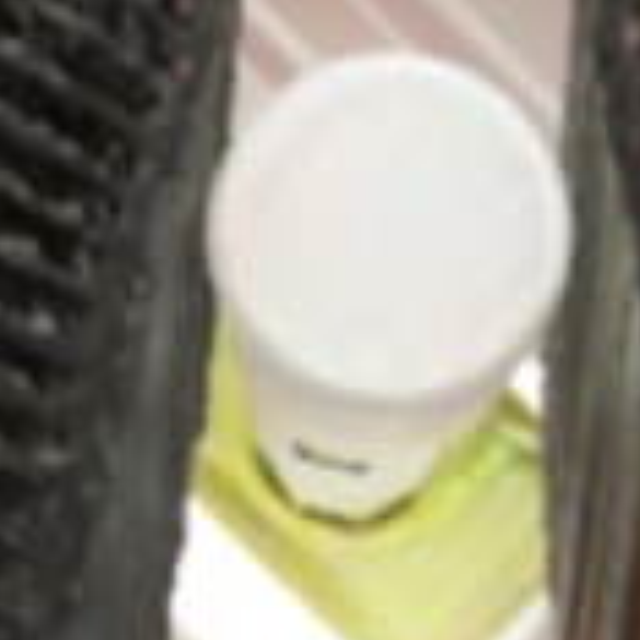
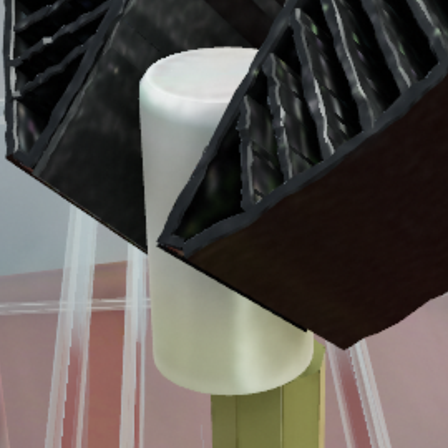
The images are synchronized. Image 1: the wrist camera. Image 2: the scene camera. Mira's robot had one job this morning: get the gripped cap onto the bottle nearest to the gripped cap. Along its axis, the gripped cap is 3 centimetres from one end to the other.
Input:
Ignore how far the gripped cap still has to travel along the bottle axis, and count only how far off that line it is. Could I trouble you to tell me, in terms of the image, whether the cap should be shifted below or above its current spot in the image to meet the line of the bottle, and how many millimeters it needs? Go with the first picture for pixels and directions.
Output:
Below, 3.8 mm
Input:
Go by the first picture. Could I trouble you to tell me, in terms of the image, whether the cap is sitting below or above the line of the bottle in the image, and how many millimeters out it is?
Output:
Above, 3.8 mm
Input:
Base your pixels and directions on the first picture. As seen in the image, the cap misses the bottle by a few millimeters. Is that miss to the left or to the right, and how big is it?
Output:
To the right, 1.4 mm
